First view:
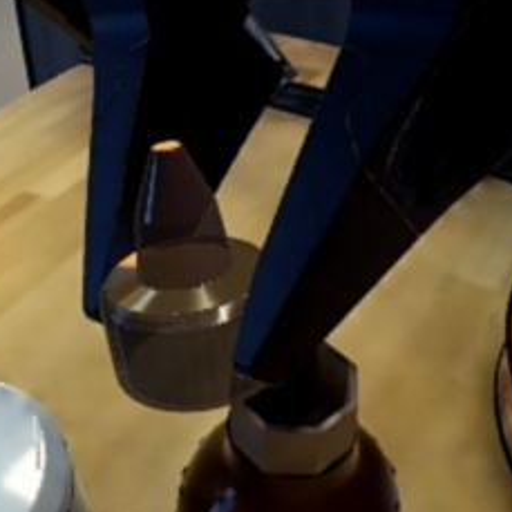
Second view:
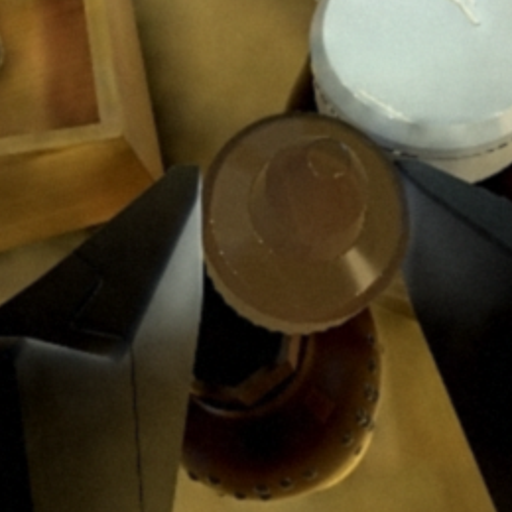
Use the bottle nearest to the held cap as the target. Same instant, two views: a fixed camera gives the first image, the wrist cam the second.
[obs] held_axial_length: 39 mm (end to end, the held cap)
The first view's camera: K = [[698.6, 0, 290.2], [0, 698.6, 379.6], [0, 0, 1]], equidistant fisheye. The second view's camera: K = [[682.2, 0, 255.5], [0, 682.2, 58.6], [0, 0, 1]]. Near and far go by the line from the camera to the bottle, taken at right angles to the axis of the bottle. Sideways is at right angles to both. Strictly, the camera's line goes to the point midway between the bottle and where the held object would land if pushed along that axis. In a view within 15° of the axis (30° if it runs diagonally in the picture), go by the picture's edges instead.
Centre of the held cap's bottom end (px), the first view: (201, 358)
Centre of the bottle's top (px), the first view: (294, 381)
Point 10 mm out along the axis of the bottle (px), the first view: (295, 343)
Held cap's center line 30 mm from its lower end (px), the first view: (174, 199)
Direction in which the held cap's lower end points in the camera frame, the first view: [0.07, 0.79, 0.61]
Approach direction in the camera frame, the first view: [-0.02, 0.66, 0.75]
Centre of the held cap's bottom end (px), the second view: (294, 233)
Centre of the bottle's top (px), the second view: (223, 314)
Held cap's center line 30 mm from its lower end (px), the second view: (318, 180)
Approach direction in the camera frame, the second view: [0.14, 0.53, 0.84]
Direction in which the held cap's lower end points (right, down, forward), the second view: [-0.05, 0.44, 0.90]
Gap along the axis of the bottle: 7.3 mm
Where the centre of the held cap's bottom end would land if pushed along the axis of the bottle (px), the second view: (298, 246)
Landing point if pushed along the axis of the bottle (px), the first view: (203, 385)

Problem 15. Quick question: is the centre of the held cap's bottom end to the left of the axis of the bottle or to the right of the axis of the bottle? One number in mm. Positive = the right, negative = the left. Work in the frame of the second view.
16.2

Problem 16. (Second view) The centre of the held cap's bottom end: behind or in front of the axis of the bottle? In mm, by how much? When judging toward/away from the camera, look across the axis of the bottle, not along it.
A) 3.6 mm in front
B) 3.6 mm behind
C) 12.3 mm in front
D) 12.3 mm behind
B

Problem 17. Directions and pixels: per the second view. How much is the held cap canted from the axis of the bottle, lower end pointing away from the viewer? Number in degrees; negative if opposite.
10.3
